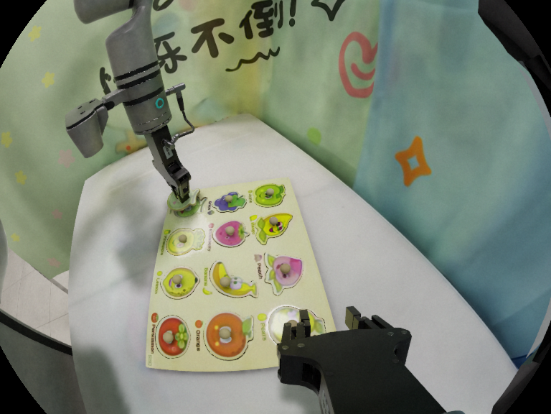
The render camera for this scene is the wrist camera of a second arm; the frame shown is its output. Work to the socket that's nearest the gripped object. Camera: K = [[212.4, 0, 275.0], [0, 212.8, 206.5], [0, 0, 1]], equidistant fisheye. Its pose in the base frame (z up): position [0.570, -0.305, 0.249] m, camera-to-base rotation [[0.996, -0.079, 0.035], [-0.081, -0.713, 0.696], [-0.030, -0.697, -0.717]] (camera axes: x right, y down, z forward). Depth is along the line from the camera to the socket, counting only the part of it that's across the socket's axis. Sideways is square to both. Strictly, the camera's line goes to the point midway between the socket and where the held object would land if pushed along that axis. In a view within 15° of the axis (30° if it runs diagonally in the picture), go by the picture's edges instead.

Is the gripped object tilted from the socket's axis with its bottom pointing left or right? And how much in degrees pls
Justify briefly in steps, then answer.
Bottom at (184, 198)
10 mm back along its center line: (182, 194)
If it were straight, that would be at (182, 194)
The difference has a component of 0.2 px left
At about 0.57 px/mm, that's 0.2 / 0.57 = 0.4 mm
Its upper end leans asin(0.4 / 10) = 2° that way, so its bottom points right
Final answer: Right, 2 deg
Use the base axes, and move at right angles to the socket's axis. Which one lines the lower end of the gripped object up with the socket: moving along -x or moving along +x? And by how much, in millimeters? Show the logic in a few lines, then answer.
Move right ≈ 5.6 mm, along [0.88, 0.47, 0.00]
Move to the far side ≈ -17.7 mm, along [-0.47, 0.88, 0.00]
x: 5.6 × 0.88 + -17.7 × -0.47 = 13.2 mm
Final answer: +x, 13.2 mm
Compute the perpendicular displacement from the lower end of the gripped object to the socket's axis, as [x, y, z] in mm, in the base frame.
[13.3, -12.9, 0.0]
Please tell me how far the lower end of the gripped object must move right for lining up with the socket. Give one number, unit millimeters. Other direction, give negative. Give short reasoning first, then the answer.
Bottom at (184, 198), socket at (190, 205)
Gap along the axis ≈ 5.9 mm
Pushed straight in, it lands at (185, 200)
Its miss has a component of 3.1 px left
Scale that way ≈ 0.56 px/mm
Offset = 3.1 / 0.56 = 5.5 mm
Final answer: 5.5
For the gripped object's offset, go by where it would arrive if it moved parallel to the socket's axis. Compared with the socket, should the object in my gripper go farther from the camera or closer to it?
It should go closer to the camera.
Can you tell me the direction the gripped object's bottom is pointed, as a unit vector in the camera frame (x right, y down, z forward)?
[0.02, 0.63, 0.78]
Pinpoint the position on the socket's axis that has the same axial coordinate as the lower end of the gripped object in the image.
(189, 202)
